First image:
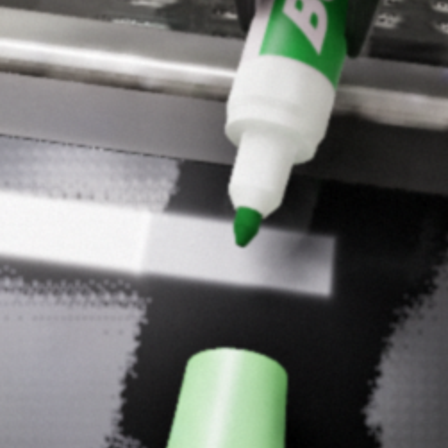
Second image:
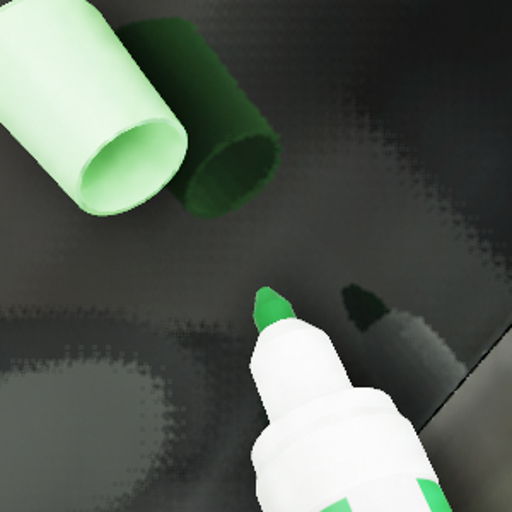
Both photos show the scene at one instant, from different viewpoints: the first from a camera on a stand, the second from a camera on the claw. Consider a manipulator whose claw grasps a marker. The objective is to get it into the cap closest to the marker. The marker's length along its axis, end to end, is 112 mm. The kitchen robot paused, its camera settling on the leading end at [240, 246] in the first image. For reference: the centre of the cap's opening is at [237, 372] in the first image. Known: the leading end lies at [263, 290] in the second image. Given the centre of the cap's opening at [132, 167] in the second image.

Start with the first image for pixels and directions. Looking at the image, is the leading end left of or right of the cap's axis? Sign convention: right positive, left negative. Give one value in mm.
-2.2
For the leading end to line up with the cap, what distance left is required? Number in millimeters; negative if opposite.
-2.2
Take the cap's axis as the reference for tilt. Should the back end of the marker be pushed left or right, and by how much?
Left, 8°
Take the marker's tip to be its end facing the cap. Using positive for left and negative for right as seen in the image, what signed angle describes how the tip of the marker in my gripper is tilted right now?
8°
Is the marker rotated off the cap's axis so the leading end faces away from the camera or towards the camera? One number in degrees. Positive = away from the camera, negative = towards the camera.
15
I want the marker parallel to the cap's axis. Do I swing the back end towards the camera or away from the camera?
away
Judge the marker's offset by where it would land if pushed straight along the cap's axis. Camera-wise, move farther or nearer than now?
Nearer
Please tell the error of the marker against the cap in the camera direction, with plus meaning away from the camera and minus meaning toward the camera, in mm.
+1.2 mm
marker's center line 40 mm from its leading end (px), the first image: [300, 34]
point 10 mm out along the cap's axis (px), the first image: [244, 316]
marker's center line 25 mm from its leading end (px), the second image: [343, 479]
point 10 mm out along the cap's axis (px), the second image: [178, 223]
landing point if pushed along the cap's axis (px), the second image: [148, 154]
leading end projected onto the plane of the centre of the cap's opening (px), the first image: [222, 373]
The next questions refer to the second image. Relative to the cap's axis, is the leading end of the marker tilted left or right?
right
